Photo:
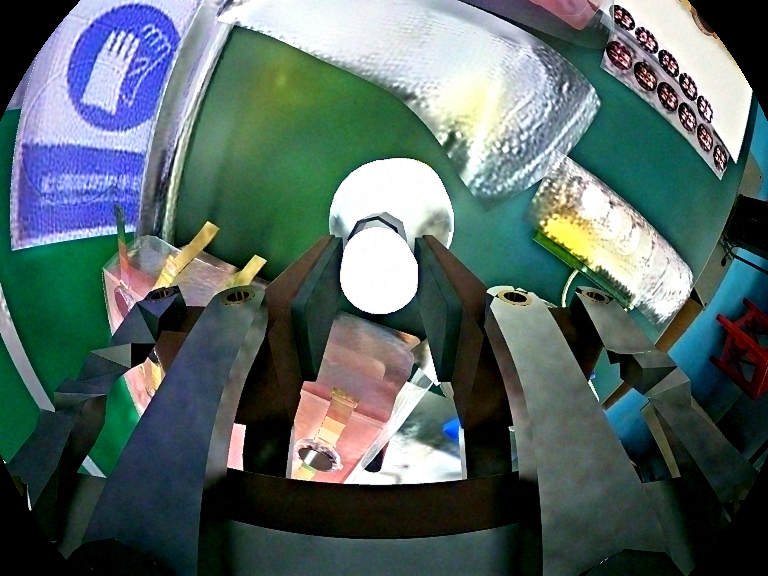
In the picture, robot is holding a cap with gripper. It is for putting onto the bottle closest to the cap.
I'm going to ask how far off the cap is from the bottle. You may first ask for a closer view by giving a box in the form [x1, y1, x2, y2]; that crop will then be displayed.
[300, 180, 440, 320]
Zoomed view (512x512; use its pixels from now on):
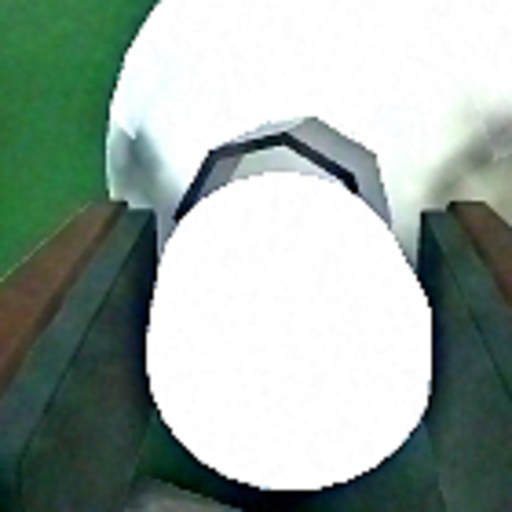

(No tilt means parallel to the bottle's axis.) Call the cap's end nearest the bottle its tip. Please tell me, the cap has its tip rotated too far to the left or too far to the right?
Too far to the left.

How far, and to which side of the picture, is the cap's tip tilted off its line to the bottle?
13.7° to the left

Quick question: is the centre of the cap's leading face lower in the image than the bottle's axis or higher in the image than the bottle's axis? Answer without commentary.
lower

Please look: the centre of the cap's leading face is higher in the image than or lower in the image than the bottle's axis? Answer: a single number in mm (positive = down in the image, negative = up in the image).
6

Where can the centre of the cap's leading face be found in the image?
(282, 298)

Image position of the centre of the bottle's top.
(270, 234)

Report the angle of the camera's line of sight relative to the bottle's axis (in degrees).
19.7

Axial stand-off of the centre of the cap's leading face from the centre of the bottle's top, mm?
5 mm

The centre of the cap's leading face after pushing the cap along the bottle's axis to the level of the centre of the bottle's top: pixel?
(292, 287)

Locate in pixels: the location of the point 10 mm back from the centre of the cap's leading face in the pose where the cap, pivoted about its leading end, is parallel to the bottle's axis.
(259, 326)

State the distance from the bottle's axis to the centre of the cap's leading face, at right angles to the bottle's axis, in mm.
7
